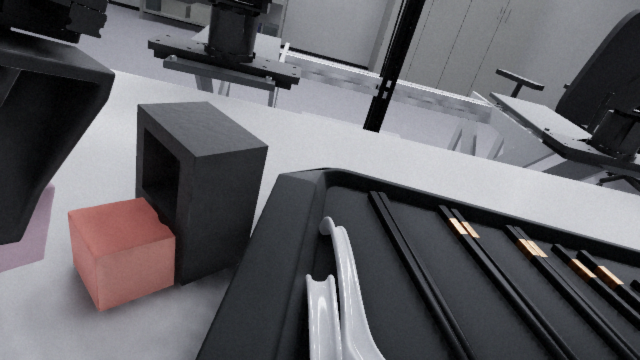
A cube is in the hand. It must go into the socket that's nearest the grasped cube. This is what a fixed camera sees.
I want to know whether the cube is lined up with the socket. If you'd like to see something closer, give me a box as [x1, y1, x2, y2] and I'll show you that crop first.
[0, 20, 300, 320]
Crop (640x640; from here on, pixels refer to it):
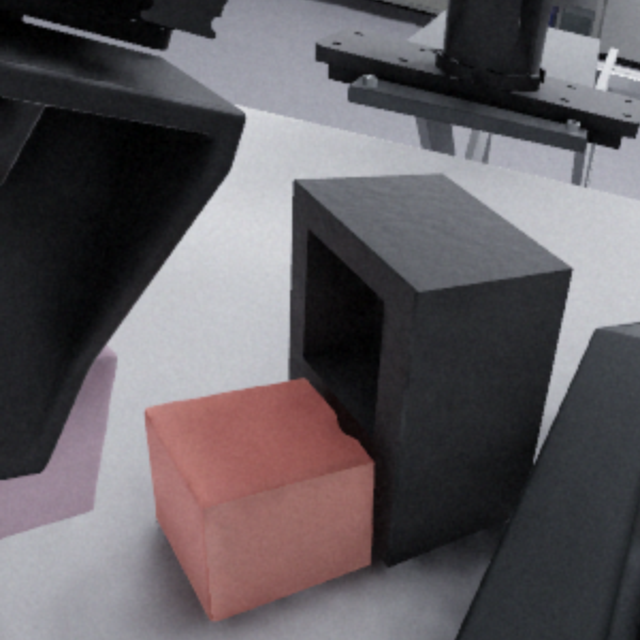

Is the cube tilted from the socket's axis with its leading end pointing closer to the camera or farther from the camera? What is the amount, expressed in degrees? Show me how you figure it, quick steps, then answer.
If it were straight, the cube would be seen about 83° from end-on
It's seen about 67° from end-on
Its rear end leans 83 - 67 = 16° closer to the camera, so its leading end points farther from the camera
So: Farther, 16 deg

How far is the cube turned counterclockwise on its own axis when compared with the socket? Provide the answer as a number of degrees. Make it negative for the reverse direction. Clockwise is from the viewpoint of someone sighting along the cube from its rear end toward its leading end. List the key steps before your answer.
Across its leading end, its midline runs from (46, 459) to (66, 303)
Matched to the socket, that would run from (48, 461) to (63, 302)
So it's rolled about 2° clockwise
So: -2

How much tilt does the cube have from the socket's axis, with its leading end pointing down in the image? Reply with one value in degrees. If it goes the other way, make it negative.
1

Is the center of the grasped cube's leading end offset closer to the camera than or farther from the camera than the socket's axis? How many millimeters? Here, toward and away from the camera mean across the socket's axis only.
Closer, 0.4 mm

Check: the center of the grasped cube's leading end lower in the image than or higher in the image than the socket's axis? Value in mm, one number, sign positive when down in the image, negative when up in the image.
0.3

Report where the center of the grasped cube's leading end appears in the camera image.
(55, 384)

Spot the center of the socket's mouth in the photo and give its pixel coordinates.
(339, 332)

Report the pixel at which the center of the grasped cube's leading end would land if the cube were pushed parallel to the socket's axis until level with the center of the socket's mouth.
(340, 333)
